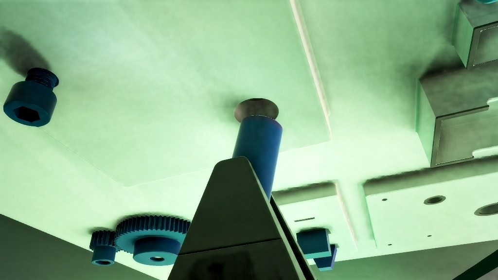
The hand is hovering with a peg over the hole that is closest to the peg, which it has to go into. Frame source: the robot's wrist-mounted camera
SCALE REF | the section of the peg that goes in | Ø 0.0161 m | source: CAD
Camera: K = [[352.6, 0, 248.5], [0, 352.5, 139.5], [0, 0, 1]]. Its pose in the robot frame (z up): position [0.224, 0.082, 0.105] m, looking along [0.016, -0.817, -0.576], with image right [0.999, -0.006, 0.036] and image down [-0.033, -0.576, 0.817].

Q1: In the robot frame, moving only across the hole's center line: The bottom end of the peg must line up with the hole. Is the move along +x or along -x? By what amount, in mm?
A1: 1.8 mm -x

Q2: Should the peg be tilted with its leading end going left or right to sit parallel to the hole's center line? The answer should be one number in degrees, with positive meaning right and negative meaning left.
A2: -14

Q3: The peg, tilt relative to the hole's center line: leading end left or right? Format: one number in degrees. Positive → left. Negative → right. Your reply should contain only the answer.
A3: -14

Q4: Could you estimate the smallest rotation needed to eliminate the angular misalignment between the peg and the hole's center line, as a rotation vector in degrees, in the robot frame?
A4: [-5, 13, 0]

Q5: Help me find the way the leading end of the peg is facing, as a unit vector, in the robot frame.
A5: [0.23, 0.09, -0.97]

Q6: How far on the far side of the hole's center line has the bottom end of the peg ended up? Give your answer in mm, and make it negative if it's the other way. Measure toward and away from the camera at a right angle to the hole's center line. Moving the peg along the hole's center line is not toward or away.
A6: 1.9

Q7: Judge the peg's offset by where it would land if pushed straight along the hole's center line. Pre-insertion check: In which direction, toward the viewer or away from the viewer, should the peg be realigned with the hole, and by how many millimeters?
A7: Toward the viewer, 1.9 mm
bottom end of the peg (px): x=261, y=126
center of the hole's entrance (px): x=256, y=113
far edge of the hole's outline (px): x=257, y=126
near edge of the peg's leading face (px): x=260, y=114
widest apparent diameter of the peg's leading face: 43 px
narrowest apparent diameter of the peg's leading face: 23 px
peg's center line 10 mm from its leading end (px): x=256, y=149
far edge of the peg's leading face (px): x=262, y=137
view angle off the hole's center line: 51°
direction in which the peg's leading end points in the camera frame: [0.20, -0.85, 0.49]
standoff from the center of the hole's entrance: 5.2 mm
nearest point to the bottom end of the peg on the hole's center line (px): x=256, y=123
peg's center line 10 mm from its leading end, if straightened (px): x=263, y=148
